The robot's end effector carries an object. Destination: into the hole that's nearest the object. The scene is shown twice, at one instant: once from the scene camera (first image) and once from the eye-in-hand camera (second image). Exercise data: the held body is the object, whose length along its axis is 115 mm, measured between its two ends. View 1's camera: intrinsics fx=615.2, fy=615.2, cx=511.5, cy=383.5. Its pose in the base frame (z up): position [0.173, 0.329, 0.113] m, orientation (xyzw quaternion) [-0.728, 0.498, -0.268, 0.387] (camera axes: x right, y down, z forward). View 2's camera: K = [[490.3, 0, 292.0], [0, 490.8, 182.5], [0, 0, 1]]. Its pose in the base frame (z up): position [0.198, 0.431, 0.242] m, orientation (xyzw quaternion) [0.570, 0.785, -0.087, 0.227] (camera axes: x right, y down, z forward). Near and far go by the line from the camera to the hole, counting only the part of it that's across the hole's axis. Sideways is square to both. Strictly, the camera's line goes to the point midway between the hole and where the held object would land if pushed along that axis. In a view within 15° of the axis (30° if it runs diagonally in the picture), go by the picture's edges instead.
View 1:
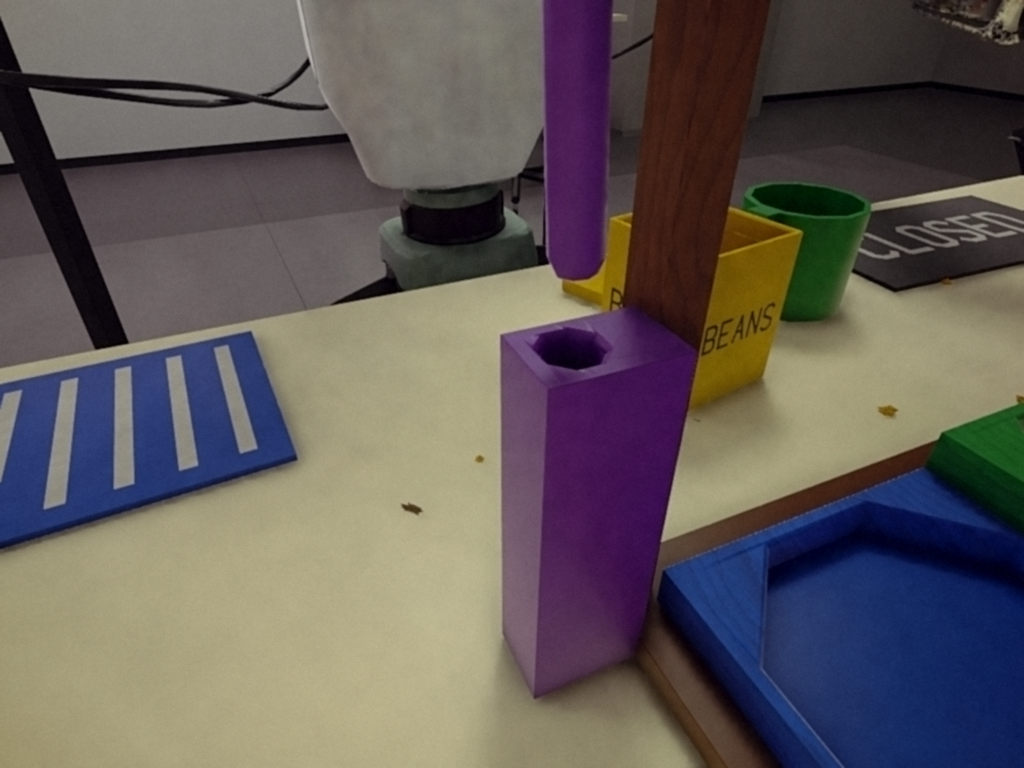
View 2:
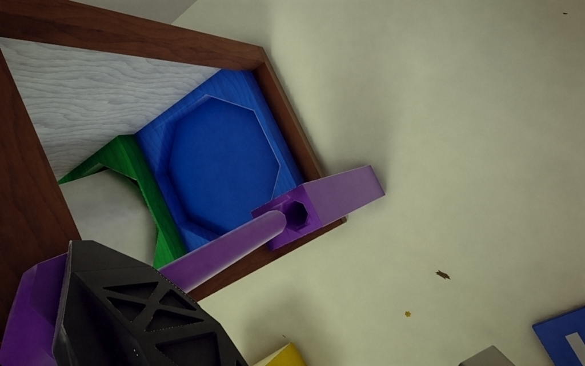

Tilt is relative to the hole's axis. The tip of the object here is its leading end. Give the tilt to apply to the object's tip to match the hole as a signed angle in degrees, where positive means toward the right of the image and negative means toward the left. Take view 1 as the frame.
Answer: -4°
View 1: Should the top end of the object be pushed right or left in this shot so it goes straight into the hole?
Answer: Right.
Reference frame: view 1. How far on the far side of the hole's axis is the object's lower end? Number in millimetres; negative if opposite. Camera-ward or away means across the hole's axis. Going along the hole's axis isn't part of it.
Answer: -0.5
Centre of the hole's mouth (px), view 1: (572, 347)
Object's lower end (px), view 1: (576, 274)
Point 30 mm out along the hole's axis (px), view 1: (584, 176)
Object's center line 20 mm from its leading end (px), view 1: (576, 146)
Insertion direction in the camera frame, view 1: [0.00, 0.83, 0.56]
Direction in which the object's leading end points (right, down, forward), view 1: [0.05, 0.86, 0.51]
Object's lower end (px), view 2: (278, 219)
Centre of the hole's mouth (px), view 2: (294, 214)
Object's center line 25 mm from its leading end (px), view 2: (248, 236)
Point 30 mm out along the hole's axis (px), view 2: (257, 228)
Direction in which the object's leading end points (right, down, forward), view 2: [0.40, -0.18, 0.90]
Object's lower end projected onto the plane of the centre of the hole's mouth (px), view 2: (294, 213)
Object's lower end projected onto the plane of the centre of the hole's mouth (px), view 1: (571, 349)
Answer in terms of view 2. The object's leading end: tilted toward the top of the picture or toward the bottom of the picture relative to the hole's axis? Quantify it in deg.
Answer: 4° up
